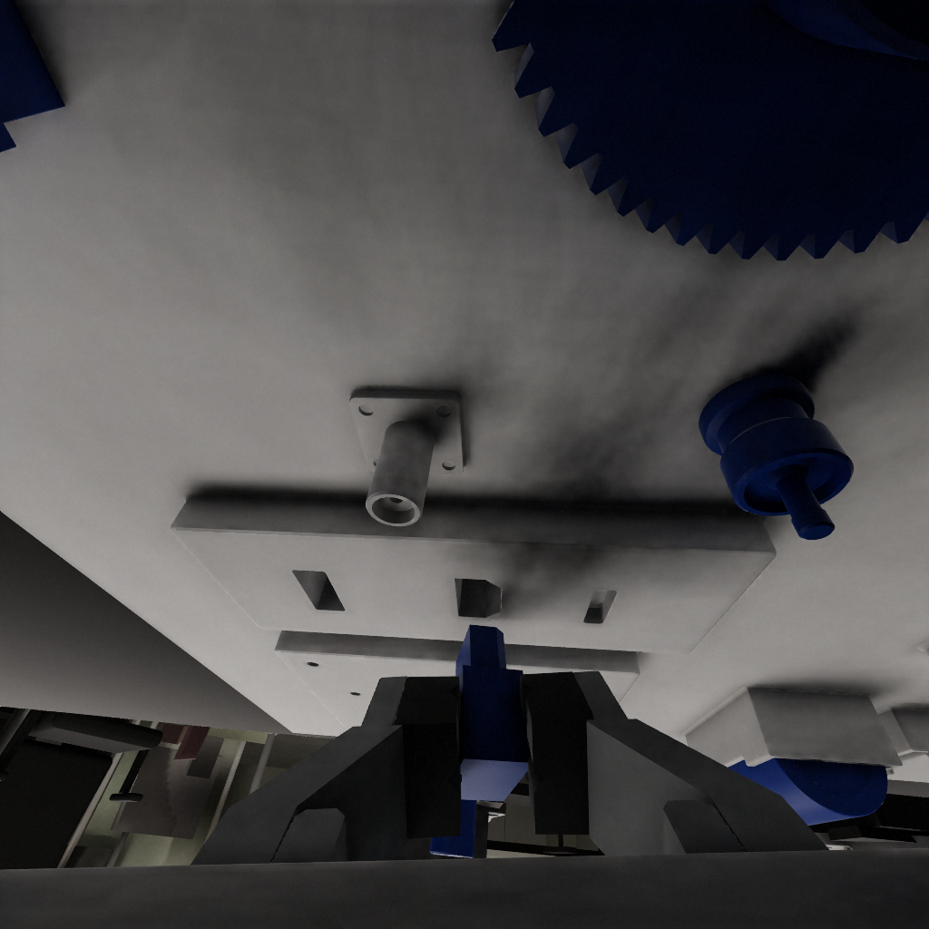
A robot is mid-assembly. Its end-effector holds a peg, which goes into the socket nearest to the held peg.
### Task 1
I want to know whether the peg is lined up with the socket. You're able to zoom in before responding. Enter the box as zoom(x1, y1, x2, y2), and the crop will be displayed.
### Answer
zoom(350, 550, 650, 850)
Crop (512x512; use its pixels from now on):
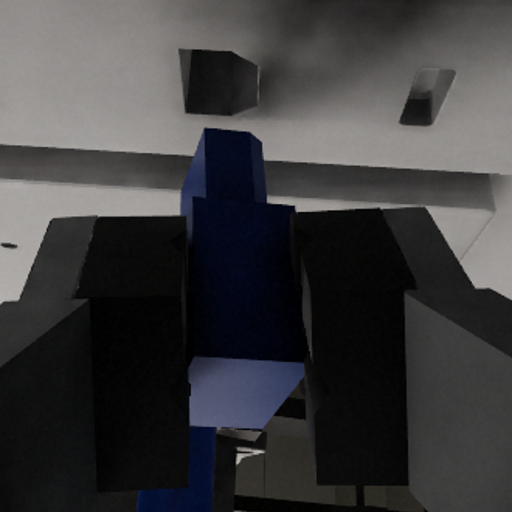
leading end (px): [221, 164]
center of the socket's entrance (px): [220, 85]
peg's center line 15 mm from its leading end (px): [226, 283]
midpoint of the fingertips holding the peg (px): [239, 268]
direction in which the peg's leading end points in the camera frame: [-0.01, -0.62, 0.79]
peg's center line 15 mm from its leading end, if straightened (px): [214, 289]
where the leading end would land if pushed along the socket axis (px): [224, 110]
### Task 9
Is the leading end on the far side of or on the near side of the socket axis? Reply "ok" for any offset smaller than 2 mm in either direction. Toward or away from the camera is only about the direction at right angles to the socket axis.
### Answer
far side
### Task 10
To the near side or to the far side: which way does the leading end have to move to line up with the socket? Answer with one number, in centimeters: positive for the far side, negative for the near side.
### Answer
-0.75
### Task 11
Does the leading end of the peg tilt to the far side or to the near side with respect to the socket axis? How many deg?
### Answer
9 degrees to the far side
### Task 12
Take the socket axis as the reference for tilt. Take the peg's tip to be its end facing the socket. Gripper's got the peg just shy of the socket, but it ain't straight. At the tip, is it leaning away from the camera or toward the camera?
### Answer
Away
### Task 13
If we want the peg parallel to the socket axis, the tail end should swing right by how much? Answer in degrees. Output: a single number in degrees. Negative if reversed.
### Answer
-5
